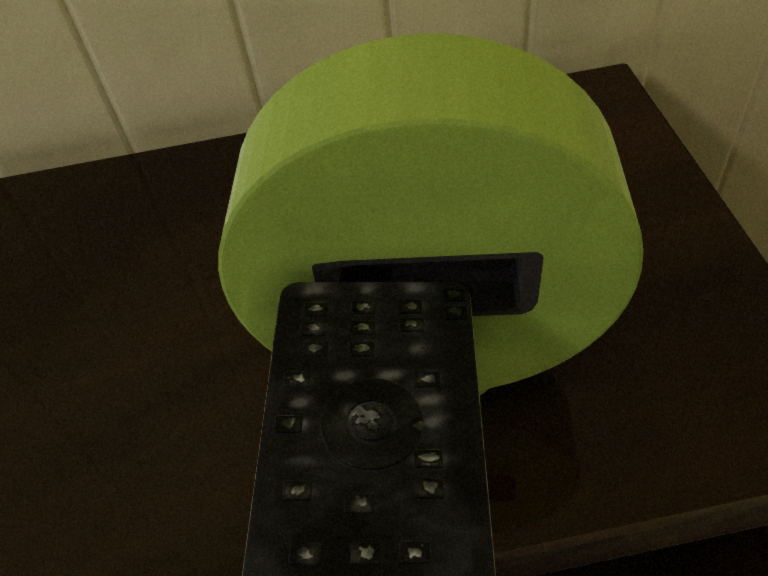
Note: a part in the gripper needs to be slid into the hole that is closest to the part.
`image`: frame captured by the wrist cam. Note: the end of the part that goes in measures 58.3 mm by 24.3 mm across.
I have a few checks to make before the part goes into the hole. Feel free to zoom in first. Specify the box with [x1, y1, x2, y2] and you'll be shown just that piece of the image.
[160, 116, 620, 576]
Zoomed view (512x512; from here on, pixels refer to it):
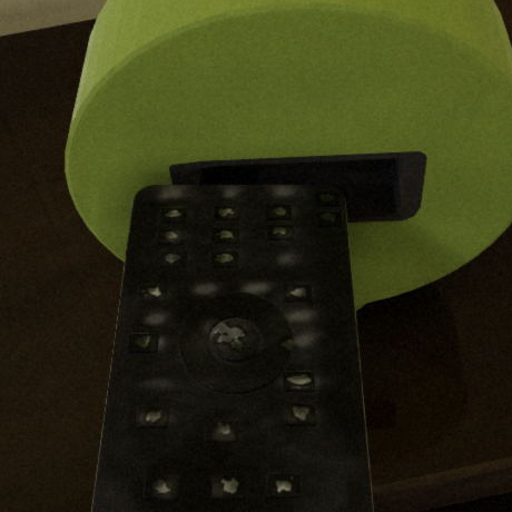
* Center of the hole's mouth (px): (298, 192)
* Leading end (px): (240, 208)
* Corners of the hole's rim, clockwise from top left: (188, 167), (406, 157), (400, 215), (200, 223)
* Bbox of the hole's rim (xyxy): [188, 157, 406, 223]
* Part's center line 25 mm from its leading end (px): (238, 280)
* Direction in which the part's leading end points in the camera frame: [0.01, -0.76, 0.65]
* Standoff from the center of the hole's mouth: 4.1 mm
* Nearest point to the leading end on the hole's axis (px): (298, 203)
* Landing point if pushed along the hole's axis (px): (240, 196)
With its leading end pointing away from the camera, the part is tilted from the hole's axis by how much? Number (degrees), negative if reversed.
+1.1
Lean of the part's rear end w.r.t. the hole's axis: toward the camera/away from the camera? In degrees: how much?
1.1 degrees toward
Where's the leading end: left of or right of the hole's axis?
Left
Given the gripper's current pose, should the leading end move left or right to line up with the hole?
Right
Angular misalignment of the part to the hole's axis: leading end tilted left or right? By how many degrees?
0.4 degrees left
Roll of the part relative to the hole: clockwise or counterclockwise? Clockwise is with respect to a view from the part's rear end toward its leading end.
Clockwise
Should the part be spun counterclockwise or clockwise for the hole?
Counterclockwise
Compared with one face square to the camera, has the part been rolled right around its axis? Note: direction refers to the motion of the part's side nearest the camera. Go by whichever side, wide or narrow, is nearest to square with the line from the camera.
No
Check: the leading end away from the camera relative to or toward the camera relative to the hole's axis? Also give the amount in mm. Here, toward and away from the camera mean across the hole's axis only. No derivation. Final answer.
2.0 mm away
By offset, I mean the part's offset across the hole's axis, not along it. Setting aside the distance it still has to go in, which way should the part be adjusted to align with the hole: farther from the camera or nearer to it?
Nearer
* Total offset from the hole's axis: 16.8 mm
